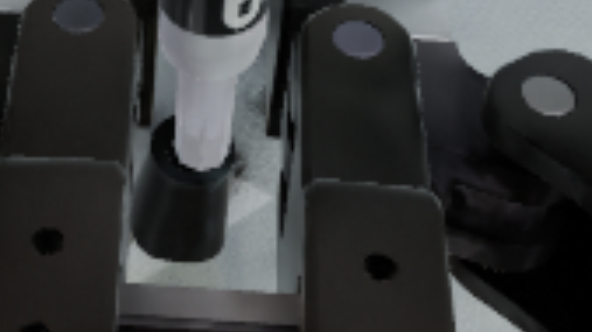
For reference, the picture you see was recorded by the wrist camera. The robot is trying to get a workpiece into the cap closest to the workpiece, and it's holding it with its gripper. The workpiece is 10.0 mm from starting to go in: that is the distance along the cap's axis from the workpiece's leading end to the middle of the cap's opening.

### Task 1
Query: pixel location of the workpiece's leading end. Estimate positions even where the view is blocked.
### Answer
(201, 148)

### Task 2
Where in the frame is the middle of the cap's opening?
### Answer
(193, 147)

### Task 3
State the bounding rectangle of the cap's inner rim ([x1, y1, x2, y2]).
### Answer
[164, 124, 221, 172]

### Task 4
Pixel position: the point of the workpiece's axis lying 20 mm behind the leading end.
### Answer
(207, 72)

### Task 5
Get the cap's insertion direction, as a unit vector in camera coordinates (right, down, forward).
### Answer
[-0.15, 0.72, 0.68]

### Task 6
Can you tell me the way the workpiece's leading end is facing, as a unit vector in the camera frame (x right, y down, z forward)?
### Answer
[-0.04, 0.73, 0.68]

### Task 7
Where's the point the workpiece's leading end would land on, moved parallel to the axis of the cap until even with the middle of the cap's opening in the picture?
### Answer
(192, 182)

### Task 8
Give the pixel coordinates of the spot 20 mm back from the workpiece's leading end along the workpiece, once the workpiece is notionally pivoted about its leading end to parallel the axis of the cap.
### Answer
(220, 74)

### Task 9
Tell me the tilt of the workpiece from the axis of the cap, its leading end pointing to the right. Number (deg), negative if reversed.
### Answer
6

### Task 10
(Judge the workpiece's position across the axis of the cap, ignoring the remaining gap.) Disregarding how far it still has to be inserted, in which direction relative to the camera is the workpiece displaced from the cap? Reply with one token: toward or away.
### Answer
toward

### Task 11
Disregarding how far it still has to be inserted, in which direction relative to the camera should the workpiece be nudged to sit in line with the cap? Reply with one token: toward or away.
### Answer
away
